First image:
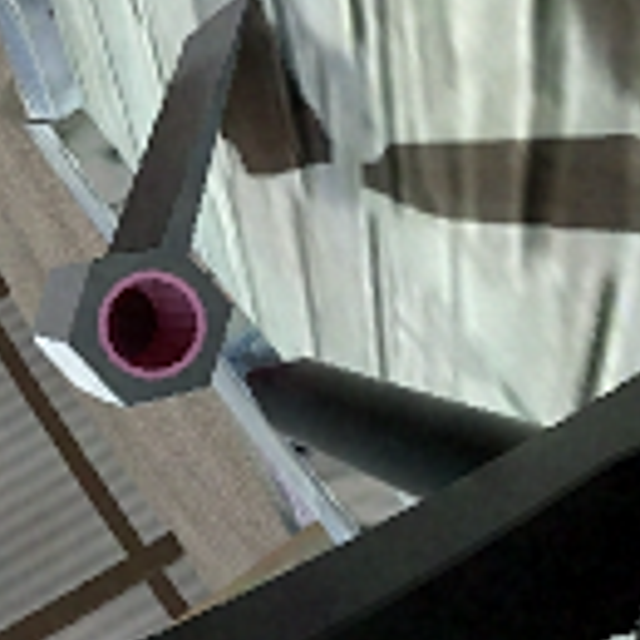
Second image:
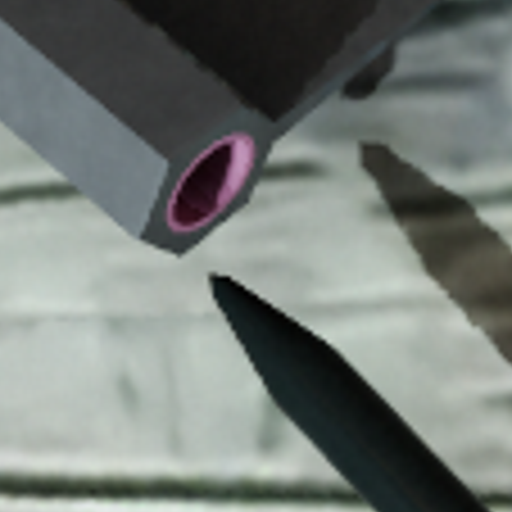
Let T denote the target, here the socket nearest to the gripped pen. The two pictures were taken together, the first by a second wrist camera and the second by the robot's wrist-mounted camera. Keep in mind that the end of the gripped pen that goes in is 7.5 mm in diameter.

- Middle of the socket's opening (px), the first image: (152, 324)
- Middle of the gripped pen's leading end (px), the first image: (248, 377)
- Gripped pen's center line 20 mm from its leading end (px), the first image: (329, 409)
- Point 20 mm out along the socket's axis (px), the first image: (201, 328)
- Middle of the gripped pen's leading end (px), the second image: (207, 271)
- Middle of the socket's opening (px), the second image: (211, 183)
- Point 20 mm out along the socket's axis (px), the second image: (372, 319)
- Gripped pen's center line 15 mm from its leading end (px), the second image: (313, 384)
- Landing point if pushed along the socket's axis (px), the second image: (198, 263)
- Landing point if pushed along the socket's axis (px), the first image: (245, 376)
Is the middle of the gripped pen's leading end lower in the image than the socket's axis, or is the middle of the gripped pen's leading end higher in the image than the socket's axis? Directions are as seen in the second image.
Lower
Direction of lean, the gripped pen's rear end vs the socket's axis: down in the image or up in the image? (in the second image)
Down
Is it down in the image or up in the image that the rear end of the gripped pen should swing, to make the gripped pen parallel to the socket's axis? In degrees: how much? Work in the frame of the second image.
5 degrees up
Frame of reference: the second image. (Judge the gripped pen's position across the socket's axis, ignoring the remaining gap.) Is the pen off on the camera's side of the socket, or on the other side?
the other side
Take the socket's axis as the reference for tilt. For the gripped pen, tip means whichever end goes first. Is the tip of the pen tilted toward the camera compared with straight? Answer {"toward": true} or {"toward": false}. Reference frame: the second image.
{"toward": true}
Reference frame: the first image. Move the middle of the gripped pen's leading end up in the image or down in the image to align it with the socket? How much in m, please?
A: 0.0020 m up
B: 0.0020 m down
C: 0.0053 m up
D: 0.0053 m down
C
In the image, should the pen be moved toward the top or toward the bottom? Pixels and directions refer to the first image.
Top
